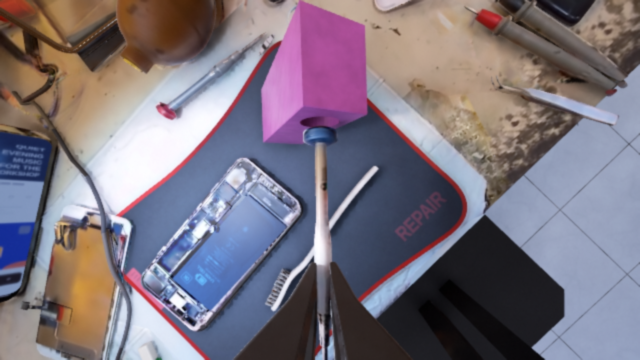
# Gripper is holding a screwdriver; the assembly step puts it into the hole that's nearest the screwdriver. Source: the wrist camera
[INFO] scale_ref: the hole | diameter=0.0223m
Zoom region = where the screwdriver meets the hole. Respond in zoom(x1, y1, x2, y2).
zoom(230, 60, 430, 260)
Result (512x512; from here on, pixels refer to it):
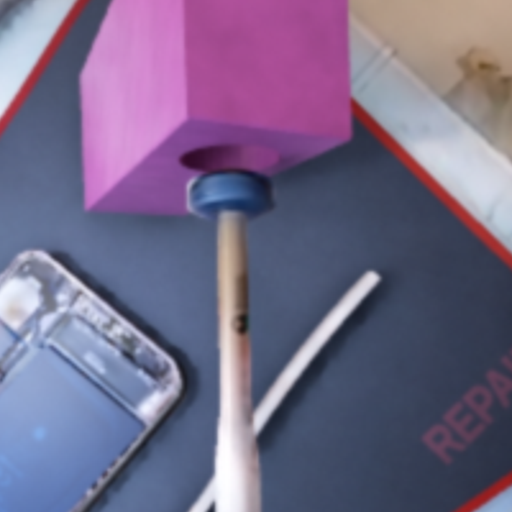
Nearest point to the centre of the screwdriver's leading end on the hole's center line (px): (230, 181)
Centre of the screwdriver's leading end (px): (231, 177)
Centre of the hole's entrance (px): (229, 160)
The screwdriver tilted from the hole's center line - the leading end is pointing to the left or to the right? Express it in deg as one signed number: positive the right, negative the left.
1
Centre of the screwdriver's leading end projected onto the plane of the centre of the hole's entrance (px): (230, 155)
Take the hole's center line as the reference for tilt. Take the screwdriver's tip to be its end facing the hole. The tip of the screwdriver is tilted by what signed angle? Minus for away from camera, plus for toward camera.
-7°
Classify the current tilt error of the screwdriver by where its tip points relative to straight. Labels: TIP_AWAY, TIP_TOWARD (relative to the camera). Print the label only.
TIP_AWAY
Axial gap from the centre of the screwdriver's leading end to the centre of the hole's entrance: 0.5 cm
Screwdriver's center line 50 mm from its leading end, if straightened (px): (238, 411)
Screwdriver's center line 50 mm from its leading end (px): (234, 416)
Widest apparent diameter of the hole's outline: 102 px
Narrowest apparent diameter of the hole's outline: 28 px
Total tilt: 7°
